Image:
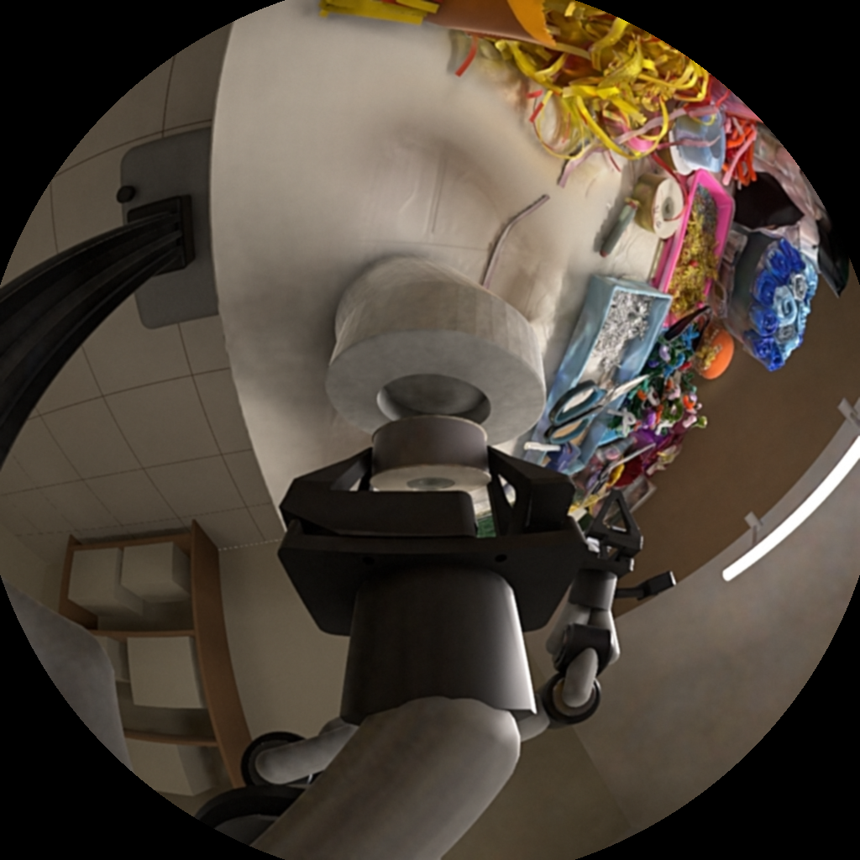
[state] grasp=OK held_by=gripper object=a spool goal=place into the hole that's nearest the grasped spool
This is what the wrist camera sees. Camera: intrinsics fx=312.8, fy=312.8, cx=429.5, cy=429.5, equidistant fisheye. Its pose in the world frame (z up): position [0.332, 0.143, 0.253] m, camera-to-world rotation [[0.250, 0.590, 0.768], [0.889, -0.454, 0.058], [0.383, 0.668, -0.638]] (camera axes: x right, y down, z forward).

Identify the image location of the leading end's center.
(429, 441)
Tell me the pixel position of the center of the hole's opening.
(433, 408)
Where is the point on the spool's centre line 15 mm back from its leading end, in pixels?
(430, 464)
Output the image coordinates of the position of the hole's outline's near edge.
(437, 374)
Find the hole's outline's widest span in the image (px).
114
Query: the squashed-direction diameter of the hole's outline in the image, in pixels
58
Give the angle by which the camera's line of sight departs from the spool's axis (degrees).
67.8
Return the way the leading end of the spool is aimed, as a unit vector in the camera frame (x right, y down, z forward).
[-0.02, -0.91, 0.41]
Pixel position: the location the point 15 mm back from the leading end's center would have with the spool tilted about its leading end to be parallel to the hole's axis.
(426, 464)
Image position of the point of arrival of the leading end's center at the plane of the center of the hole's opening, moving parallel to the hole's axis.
(432, 411)
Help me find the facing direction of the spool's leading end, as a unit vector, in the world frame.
[-0.23, 0.42, -0.88]
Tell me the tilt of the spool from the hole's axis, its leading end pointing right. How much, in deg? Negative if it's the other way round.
-6.9
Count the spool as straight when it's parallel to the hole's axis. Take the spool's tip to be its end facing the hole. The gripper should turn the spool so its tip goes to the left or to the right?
So the tip goes to the right.
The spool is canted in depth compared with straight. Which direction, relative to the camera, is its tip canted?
Toward the camera
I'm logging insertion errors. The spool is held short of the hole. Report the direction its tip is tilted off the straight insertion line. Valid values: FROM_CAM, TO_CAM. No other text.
TO_CAM
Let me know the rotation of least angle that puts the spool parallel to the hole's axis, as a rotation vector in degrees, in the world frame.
[6, -3, -3]
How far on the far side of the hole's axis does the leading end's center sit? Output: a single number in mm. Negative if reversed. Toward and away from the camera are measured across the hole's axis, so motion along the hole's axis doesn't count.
4.1
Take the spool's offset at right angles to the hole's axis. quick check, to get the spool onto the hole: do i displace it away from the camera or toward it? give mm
toward the camera, 4.1 mm
